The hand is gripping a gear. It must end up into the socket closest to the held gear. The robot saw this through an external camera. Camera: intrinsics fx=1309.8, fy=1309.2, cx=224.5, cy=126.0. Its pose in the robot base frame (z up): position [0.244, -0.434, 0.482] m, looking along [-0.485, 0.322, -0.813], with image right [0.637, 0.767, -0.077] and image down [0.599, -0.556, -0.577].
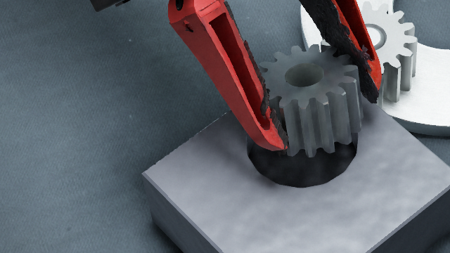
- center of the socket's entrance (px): x=301, y=140
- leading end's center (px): x=311, y=124
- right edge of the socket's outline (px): x=358, y=137
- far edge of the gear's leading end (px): x=311, y=92
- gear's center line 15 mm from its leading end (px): x=307, y=95
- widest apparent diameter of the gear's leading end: 103 px
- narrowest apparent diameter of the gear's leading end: 65 px
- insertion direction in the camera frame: [0.08, 0.58, 0.81]
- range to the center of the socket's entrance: 54.0 cm
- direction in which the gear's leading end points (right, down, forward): [0.16, 0.77, 0.62]
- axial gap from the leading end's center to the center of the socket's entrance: 8 mm
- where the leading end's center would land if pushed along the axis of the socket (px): x=312, y=135
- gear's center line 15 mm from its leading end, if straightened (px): x=310, y=102
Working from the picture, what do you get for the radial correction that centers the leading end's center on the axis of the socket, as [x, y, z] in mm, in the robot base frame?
[-1.2, -4.7, 0.0]
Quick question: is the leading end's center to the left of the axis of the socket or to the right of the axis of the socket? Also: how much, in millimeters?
4 mm right
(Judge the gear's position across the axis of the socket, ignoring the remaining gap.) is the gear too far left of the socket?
no
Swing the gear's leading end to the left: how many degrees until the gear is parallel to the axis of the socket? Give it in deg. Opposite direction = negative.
+5
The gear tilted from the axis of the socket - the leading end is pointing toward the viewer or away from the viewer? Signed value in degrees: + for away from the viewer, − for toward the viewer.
-16
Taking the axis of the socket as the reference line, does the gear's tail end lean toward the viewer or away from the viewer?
away
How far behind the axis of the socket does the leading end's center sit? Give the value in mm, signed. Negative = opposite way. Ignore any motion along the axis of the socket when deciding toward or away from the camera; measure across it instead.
+2
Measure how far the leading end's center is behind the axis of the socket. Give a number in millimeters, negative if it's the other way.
+2
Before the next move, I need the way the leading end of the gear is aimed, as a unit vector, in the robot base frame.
[0.26, -0.11, -0.96]
